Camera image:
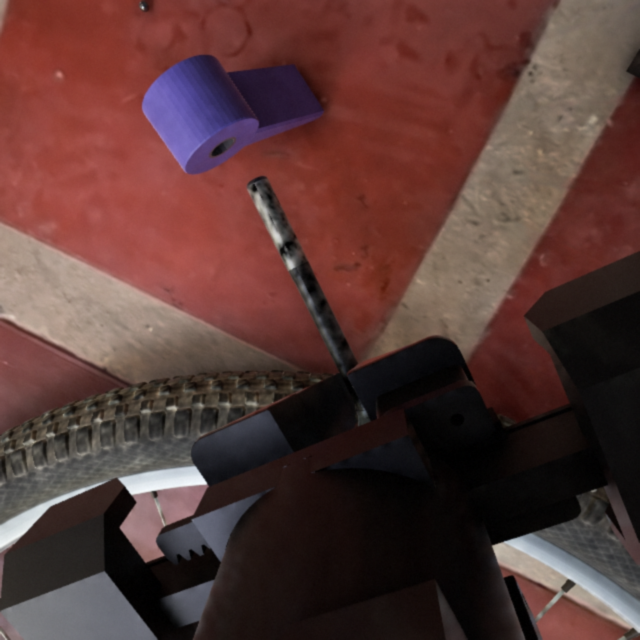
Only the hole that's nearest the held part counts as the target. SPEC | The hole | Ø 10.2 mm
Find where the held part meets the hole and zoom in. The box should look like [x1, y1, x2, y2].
[190, 120, 350, 280]
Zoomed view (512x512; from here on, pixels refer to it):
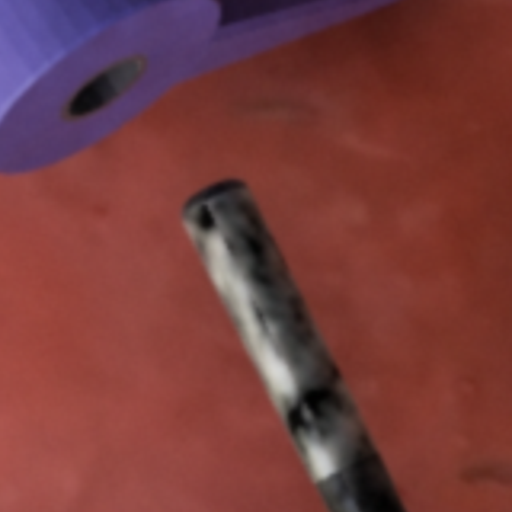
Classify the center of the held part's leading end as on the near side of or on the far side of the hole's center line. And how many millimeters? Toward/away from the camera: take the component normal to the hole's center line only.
Far side, 3 mm
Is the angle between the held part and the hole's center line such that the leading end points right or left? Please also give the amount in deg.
Right, 8°
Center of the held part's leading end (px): (210, 193)
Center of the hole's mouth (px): (104, 88)
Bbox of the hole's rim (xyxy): [68, 60, 140, 115]
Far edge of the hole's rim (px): (112, 99)
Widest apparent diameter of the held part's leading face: 73 px
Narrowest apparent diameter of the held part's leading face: 18 px
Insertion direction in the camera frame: [-0.57, -0.82, -0.11]
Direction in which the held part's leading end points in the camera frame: [-0.44, -0.89, -0.09]
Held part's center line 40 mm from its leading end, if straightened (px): (394, 462)
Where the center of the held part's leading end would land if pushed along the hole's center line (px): (132, 79)
